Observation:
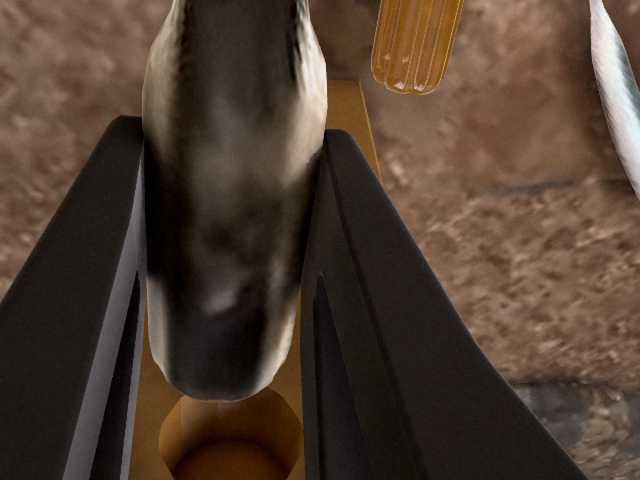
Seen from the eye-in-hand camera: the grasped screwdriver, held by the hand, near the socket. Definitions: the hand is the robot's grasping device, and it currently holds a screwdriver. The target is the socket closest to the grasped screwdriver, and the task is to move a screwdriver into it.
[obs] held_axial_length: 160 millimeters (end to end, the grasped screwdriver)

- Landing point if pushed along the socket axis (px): (217, 433)
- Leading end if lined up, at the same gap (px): (236, 366)
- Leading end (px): (219, 362)
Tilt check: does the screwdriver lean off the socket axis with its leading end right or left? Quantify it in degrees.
Left, 1°
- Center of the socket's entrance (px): (232, 436)
